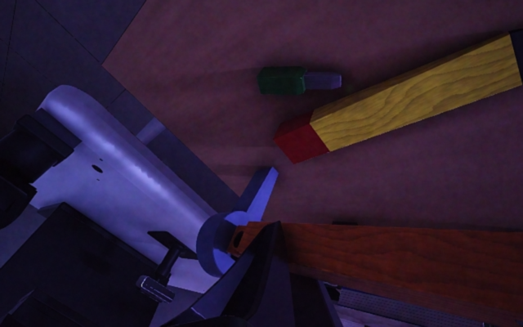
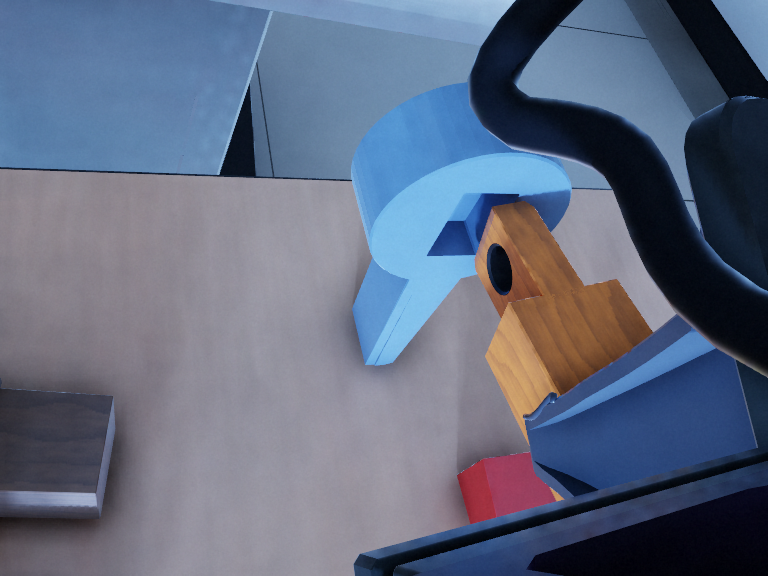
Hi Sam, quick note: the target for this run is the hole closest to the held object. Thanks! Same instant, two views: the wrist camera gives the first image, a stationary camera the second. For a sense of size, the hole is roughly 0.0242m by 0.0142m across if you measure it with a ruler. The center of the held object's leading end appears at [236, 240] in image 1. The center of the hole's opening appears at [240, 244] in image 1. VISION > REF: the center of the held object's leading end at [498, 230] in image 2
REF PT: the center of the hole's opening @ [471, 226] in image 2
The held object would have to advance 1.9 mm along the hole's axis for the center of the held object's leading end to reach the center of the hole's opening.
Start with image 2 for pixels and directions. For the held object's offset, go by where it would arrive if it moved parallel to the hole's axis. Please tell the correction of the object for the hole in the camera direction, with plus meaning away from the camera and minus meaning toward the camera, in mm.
-3.1 mm
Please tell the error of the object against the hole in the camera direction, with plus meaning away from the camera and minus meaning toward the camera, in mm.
+3.1 mm
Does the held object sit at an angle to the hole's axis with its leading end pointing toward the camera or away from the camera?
Away
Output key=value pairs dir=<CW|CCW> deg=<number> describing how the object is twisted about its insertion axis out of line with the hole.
dir=CCW deg=9.0
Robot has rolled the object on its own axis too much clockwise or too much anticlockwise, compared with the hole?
anticlockwise
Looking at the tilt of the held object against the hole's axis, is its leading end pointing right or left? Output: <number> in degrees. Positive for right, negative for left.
-7.5
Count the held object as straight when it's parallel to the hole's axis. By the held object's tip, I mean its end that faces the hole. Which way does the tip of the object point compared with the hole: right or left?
Left
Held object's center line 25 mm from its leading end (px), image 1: [256, 243]
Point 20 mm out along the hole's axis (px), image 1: [259, 244]
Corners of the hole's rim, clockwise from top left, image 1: [241, 224], [253, 235], [240, 264], [226, 254]
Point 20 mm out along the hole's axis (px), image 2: [497, 299]
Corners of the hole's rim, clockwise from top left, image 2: [464, 192], [520, 193], [476, 255], [426, 256]
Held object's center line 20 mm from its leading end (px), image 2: [536, 296]
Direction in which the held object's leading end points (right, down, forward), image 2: [-0.32, -0.77, 0.56]
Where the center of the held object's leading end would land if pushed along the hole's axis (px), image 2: [496, 224]
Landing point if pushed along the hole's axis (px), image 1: [234, 240]
